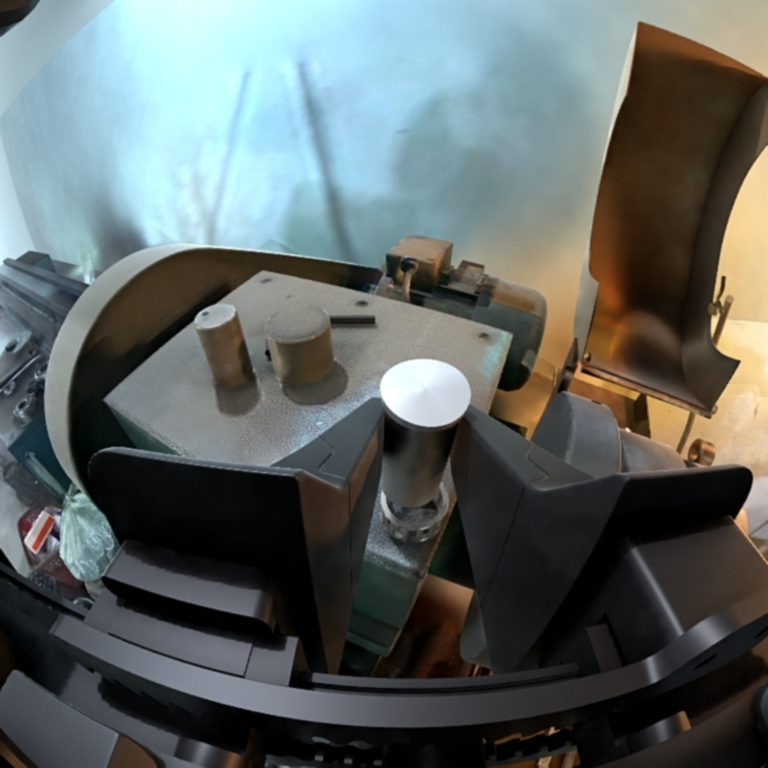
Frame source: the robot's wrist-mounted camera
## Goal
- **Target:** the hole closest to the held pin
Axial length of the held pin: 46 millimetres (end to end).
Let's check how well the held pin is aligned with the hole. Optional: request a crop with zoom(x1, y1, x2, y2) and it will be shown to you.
zoom(320, 350, 560, 590)
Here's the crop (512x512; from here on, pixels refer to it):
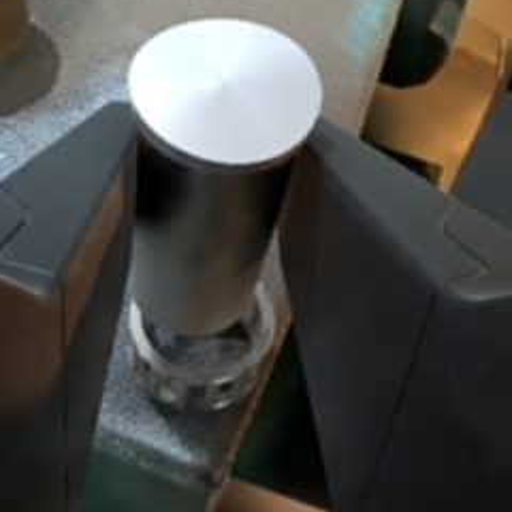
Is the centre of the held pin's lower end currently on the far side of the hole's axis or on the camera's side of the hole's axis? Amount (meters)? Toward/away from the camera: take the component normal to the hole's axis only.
Far side, 0.0002 m
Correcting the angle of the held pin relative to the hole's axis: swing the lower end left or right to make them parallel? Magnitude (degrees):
Right, 1°
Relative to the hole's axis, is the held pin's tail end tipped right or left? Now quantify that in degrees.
Right, 1°
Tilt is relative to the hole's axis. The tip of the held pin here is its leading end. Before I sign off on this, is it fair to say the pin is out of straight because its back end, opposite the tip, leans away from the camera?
No
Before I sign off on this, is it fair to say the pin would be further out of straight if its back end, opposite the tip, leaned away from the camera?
No
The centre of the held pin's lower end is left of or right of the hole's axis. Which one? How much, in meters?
Left, 0.0025 m
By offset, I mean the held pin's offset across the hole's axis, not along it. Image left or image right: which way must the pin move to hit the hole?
Image right
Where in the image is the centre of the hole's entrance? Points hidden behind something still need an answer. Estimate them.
[201, 316]
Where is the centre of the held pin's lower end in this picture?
[191, 280]
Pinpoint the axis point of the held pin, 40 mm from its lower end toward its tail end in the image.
[220, 115]
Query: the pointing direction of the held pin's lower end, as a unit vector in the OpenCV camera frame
[-0.03, 0.68, 0.73]
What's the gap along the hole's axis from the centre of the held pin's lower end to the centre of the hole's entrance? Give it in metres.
0.0109 m
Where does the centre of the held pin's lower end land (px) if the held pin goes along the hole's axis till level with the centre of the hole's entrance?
[187, 313]
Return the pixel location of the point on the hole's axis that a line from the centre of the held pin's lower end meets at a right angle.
[207, 283]
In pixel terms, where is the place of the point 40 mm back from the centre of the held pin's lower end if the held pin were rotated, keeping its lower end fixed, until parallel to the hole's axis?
[213, 105]
